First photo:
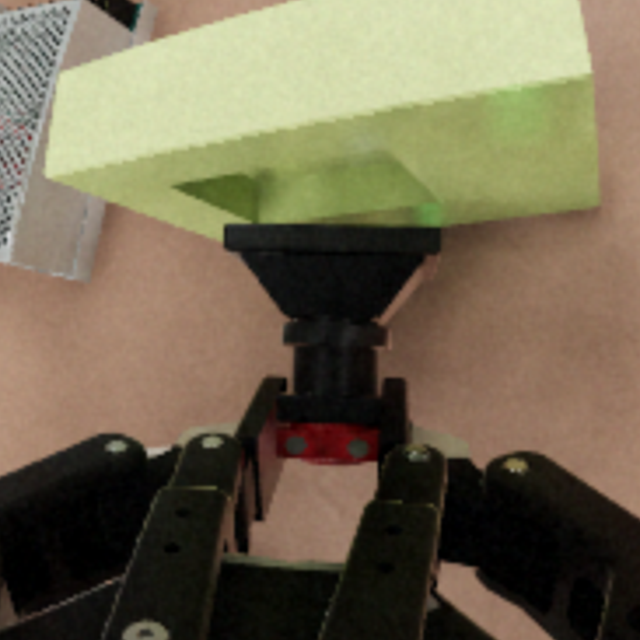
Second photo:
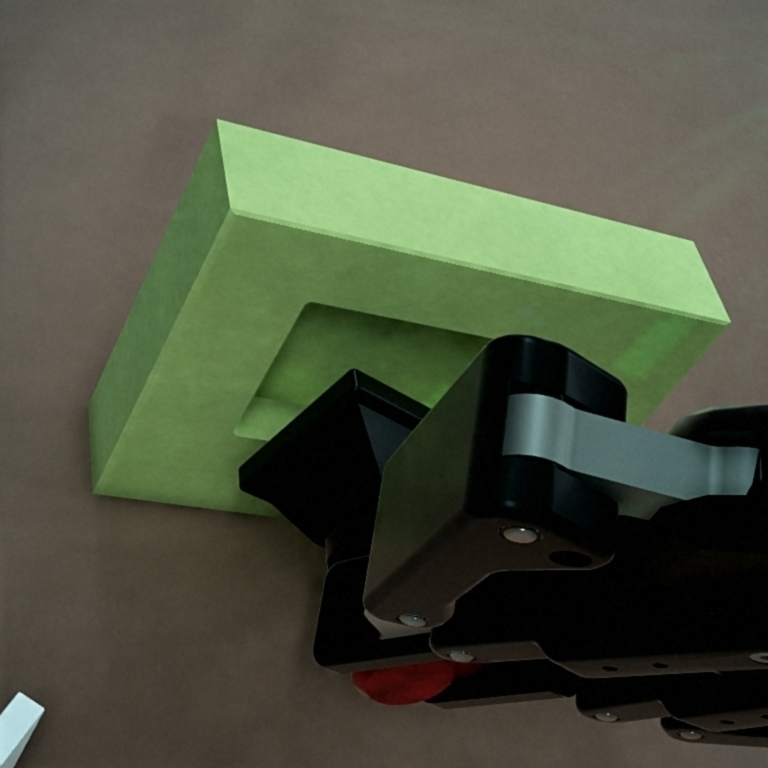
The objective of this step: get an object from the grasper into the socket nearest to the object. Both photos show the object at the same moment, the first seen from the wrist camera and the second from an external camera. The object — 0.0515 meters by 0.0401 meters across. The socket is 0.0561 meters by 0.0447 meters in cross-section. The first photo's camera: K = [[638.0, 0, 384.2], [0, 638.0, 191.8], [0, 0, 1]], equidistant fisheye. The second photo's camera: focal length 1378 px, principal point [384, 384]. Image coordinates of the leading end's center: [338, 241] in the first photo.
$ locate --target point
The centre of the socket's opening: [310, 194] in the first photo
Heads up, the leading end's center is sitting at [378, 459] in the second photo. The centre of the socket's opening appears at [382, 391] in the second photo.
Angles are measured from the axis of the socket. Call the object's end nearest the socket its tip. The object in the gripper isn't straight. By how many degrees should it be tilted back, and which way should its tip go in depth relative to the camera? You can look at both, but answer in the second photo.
3°, tip toward the camera

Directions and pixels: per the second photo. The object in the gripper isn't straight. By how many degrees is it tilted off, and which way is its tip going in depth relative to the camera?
3°, tip away from the camera
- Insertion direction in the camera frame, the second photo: [-0.17, -0.75, 0.64]
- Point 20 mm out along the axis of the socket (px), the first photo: [310, 273]
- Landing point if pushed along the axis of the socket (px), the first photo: [338, 204]
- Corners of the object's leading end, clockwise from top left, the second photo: [235, 467], [352, 363], [517, 451], [401, 541]
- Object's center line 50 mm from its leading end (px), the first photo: [332, 434]
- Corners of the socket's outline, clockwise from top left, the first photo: [166, 185], [386, 149], [441, 202], [258, 225]
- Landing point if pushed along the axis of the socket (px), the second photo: [371, 425]

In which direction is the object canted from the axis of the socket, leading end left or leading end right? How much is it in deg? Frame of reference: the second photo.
Right, 2°
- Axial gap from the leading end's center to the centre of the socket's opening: 10.1 mm

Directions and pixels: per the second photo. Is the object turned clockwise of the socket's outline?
Yes.

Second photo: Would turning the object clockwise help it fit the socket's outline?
No.
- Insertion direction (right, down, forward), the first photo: [-0.04, -0.96, 0.28]

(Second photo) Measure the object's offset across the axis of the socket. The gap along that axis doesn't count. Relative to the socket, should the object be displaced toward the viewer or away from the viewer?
Toward the viewer

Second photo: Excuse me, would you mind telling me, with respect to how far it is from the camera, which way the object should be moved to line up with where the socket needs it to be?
Nearer the camera
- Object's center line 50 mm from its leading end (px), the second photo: [412, 645]
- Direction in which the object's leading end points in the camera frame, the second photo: [-0.14, -0.72, 0.68]
